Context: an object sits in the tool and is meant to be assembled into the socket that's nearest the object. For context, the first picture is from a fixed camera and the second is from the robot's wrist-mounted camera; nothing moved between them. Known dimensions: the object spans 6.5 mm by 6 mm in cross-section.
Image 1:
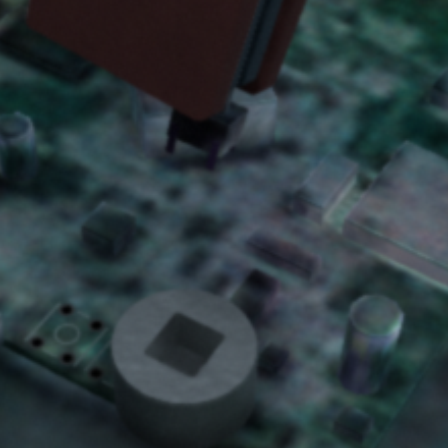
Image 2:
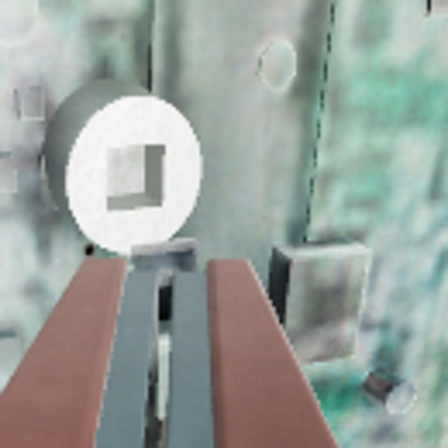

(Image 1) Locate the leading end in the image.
(200, 151)

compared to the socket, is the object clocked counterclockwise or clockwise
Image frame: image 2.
counterclockwise

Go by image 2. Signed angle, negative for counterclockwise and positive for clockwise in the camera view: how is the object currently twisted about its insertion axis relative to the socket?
-8°

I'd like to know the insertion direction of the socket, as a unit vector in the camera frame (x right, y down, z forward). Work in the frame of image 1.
[-0.11, 0.55, 0.83]

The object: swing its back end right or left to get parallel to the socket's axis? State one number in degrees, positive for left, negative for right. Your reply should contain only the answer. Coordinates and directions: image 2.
-24

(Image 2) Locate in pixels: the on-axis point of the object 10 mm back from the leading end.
(165, 301)

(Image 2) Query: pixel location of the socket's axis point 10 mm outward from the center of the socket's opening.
(168, 201)

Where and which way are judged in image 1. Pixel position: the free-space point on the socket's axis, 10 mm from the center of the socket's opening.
(184, 289)

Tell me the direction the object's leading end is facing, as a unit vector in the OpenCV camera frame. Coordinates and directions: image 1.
[-0.31, 0.77, 0.56]

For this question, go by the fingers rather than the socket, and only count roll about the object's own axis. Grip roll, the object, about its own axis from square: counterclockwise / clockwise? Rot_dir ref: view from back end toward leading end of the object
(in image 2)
counterclockwise

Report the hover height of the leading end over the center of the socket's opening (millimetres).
24.8

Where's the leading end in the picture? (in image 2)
(167, 268)

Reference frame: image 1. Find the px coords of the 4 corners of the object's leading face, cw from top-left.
(165, 150), (188, 131), (234, 151), (212, 171)

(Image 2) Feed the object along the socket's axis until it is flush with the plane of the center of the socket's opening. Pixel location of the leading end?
(86, 199)

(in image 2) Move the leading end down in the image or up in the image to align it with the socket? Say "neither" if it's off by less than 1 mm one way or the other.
up

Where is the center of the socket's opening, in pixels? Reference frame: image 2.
(135, 178)

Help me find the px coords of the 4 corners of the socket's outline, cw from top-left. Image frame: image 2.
(105, 148), (165, 142), (164, 206), (106, 212)

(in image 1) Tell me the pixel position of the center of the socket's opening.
(184, 344)

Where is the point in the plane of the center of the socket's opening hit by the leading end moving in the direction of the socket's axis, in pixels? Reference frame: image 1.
(199, 303)

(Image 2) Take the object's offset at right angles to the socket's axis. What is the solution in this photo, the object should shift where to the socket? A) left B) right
B

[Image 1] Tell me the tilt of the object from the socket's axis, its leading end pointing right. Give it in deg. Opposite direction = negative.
-14
